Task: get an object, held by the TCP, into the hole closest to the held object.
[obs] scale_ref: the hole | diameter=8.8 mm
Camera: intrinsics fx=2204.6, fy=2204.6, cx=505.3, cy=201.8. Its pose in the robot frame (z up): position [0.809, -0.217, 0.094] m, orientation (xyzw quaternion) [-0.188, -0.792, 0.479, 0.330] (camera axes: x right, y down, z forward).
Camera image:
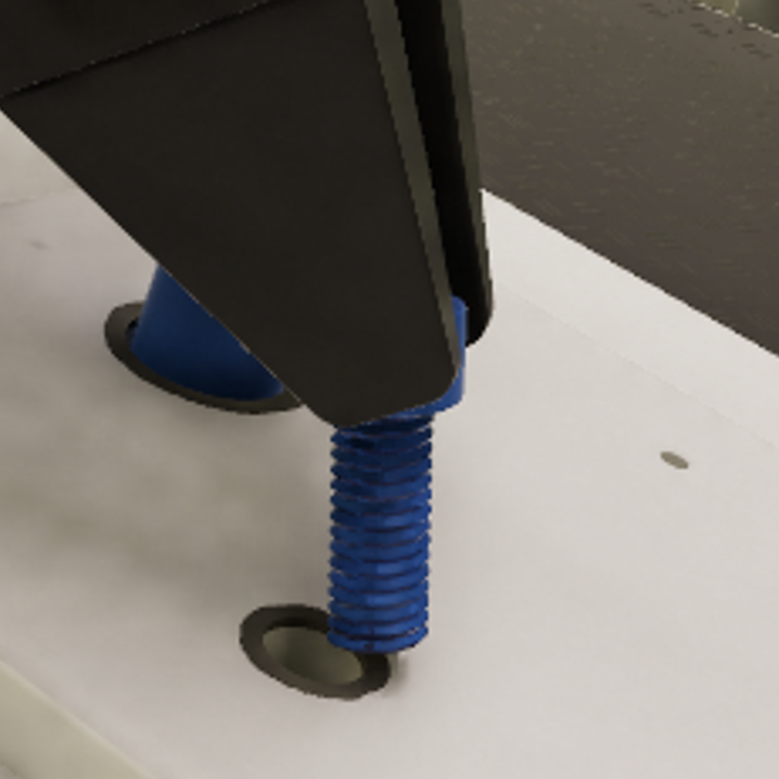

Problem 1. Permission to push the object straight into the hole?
Not yet. Swing the object's top 19° right and 9° towards the camera, pivoting on its leading end. Shift the object 4.4 mm left and 1.1 mm towards the camera. Then push it straight in.

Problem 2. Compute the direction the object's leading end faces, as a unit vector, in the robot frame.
[-0.11, 0.34, -0.93]

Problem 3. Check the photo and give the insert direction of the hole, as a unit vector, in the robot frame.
[0.00, 0.00, -1.00]

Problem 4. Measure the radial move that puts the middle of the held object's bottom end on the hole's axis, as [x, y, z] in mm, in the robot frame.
[3.7, -2.6, 0.0]

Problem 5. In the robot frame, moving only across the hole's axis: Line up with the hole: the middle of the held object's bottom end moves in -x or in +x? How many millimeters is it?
3.7 mm +x

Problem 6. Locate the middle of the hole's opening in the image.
(314, 650)

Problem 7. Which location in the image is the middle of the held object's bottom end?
(377, 637)

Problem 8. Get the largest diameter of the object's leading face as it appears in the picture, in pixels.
101

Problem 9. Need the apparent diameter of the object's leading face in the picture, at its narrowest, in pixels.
36

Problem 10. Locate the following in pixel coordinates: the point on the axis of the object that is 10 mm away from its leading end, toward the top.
(380, 519)

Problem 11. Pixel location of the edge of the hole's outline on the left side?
(263, 630)

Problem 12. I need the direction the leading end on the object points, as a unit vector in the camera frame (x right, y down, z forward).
[-0.03, 0.99, 0.16]

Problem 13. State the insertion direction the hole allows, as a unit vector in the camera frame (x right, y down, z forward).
[-0.34, 0.88, 0.32]

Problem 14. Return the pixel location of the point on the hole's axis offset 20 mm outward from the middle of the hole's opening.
(394, 442)

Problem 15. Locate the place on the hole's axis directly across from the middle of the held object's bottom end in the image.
(324, 623)

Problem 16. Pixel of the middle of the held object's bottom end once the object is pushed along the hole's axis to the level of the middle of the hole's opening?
(367, 663)

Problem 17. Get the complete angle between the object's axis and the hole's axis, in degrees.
21
